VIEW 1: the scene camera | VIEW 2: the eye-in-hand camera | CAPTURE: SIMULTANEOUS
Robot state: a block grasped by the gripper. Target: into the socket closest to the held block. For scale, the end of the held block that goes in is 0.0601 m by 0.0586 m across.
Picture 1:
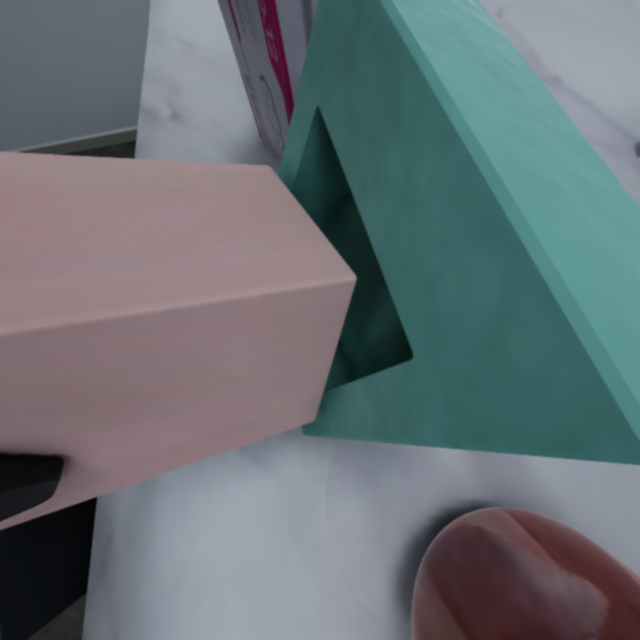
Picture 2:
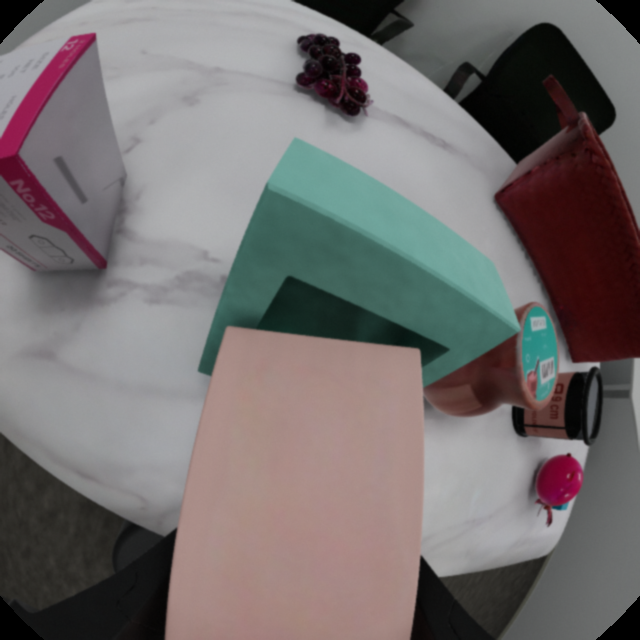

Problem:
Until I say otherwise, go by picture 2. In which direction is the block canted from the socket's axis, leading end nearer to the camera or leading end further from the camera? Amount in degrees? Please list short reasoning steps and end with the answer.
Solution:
If it were straight, the block would be seen about 63° from end-on
It's seen about 66° from end-on
Its tail end leans 66 - 63 = 3° further from the camera, so its leading end points nearer to the camera
=> nearer, 3°
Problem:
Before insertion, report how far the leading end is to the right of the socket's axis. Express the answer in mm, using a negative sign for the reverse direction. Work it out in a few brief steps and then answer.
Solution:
Leading end at [319, 376], socket at [333, 360]
Gap along the axis ≈ 3.1 mm
Pushed straight in, it lands at [320, 369]
Its miss has a component of 12.6 px to the left
Scale that way ≈ 2.68 px/mm
Offset = 12.6 / 2.68 = 4.7 mm
=> -4.7
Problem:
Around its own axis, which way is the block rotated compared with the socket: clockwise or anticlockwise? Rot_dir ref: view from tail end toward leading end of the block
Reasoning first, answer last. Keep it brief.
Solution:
Across its leading end, its midline runs from [242, 366] to [396, 383]
Matched to the socket, that would run from [243, 352] to [382, 394]
So it's rolled about 24° anticlockwise
=> anticlockwise
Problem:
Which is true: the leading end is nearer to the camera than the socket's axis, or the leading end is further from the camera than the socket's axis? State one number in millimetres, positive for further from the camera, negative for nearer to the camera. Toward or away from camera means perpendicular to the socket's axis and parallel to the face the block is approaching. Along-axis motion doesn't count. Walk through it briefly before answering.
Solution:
Picture 2: leading end at [319, 376], socket at [333, 360]
Picture 1: leading end at [293, 295], socket at [311, 284]
Let g be the gap along the axis, d the offset away from picture 2's camera, and s the offset to the right in picture 2
s ≈ -4.7 mm
In picture 2 it looks 6.5 mm out along the axis: 0.86 g + 0.51 d + 0.01 s = 6.5
In picture 1 it looks 3.3 mm across the axis (down is positive): 0.8 d + 0.6 s = 3.3
Solving: g = 3.1 mm, d = 7.6 mm
=> 7.6
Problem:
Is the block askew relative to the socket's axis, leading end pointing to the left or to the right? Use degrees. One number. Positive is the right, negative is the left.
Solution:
0
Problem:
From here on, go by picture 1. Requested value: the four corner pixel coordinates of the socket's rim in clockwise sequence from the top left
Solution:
[317, 103], [417, 360], [308, 397], [272, 255]
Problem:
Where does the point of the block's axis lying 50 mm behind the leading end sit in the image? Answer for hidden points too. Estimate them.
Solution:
[105, 324]
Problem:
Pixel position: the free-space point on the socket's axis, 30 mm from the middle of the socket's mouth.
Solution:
[201, 293]
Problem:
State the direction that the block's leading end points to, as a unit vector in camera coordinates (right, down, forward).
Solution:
[0.91, -0.18, 0.37]
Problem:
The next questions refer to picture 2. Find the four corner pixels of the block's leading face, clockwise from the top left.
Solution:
[226, 324], [422, 346], [378, 407], [253, 392]
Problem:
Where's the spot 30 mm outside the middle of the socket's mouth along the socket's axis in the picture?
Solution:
[326, 441]
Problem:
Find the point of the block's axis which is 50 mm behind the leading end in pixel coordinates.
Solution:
[303, 511]
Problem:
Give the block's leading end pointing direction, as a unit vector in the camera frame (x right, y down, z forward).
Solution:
[0.10, -0.81, 0.57]
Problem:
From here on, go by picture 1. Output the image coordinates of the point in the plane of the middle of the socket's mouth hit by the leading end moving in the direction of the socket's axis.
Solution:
[302, 295]
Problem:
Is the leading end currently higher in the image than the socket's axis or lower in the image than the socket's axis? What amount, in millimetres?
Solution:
lower, 3.1 mm
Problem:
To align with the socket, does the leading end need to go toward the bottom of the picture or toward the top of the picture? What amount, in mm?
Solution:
up, 3.1 mm
